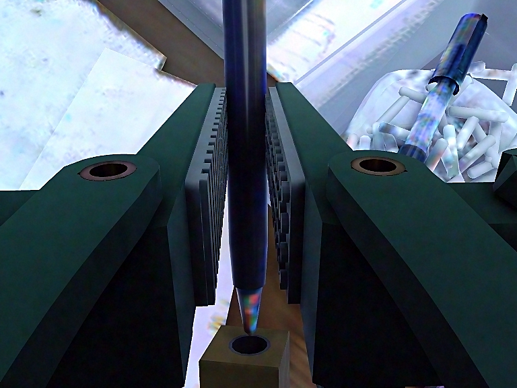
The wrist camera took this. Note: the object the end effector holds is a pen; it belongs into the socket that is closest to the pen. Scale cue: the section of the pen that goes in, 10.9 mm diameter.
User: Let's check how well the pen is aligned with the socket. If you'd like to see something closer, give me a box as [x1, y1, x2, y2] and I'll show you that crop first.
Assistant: [160, 238, 310, 388]
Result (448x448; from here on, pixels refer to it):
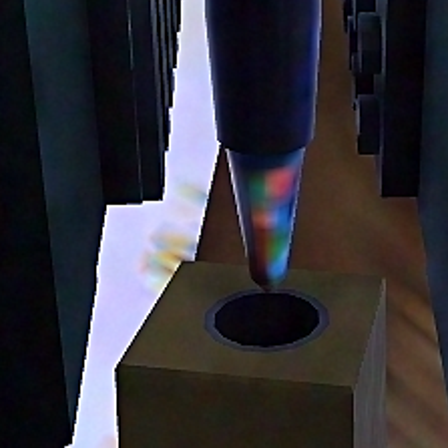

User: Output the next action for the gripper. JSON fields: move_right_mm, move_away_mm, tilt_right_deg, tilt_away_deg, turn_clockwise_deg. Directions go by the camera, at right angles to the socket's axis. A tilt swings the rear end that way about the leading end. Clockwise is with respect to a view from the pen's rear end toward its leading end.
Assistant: {"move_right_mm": -0.2, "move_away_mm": -1.7, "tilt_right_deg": 0, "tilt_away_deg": 4, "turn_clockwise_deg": 0}
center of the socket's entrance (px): (266, 318)
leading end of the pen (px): (268, 288)
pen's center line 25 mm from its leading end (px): (264, 76)
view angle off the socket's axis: 61.2 degrees
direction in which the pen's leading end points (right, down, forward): [0.01, 0.97, 0.24]
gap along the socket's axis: 3 mm
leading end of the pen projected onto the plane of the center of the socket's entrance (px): (268, 310)
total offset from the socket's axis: 2 mm
